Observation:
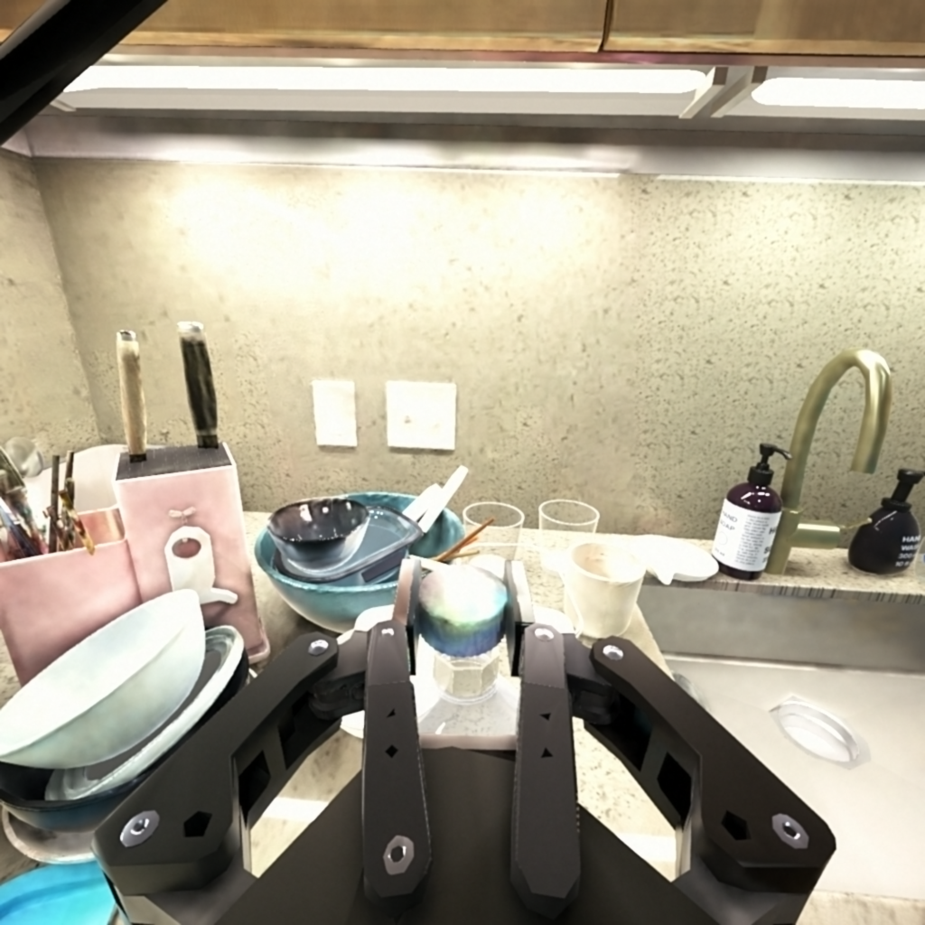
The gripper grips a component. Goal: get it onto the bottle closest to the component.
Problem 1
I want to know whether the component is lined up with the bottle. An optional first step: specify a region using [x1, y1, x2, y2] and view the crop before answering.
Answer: [340, 580, 570, 810]
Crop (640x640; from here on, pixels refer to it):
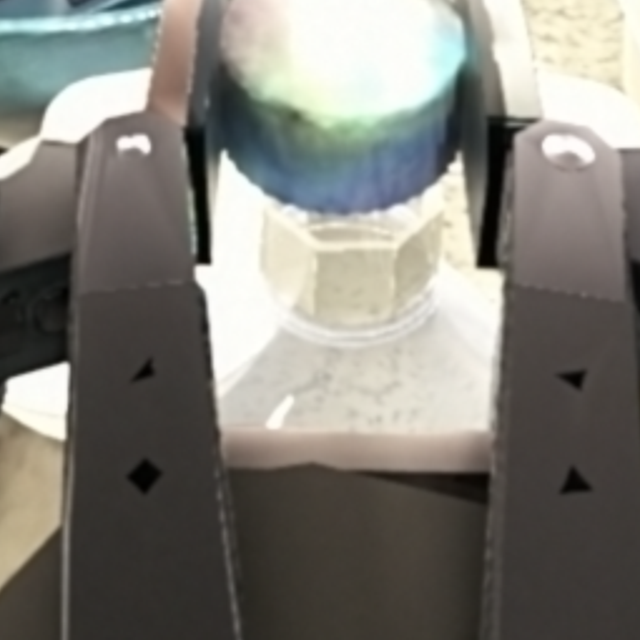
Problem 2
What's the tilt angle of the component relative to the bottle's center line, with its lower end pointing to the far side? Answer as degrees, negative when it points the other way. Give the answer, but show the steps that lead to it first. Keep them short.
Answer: If it were straight, the component would be seen about 51° from end-on
It's seen about 47° from end-on
Its top leans 51 - 47 = 4° to the near side, so its lower end points to the far side
Answer: 4
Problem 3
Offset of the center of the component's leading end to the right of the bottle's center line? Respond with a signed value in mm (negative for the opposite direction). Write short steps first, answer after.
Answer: Lower end at x=340, y=118, bottle at x=350, y=180
Gap along the axis ≈ 18.4 mm
Pushed straight on, it lands at x=335, y=226
Its miss has a component of 13.4 px left
Scale that way ≈ 6.91 px/mm
Offset = 13.4 / 6.91 = 1.9 mm
Answer: -1.9
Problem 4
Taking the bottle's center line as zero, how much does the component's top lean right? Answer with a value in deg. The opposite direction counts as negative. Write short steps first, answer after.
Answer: Lower end at x=340, y=118
10 mm back along its center line: x=343, y=60
If it were straight, that would be at x=342, y=56
The difference has a component of 0.3 px right
At about 7.5 px/mm, that's 0.3 / 7.5 = 0.0 mm
Its top leans asin(0.0 / 10) = 0° that way
Answer: 0
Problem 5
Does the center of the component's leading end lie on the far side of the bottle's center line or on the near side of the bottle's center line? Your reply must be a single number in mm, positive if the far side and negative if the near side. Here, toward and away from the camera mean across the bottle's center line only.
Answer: -9.2
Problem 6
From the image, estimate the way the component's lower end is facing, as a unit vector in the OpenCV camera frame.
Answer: [-0.04, 0.92, 0.39]
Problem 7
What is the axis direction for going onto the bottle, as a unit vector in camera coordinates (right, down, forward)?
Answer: [-0.04, 0.95, 0.32]
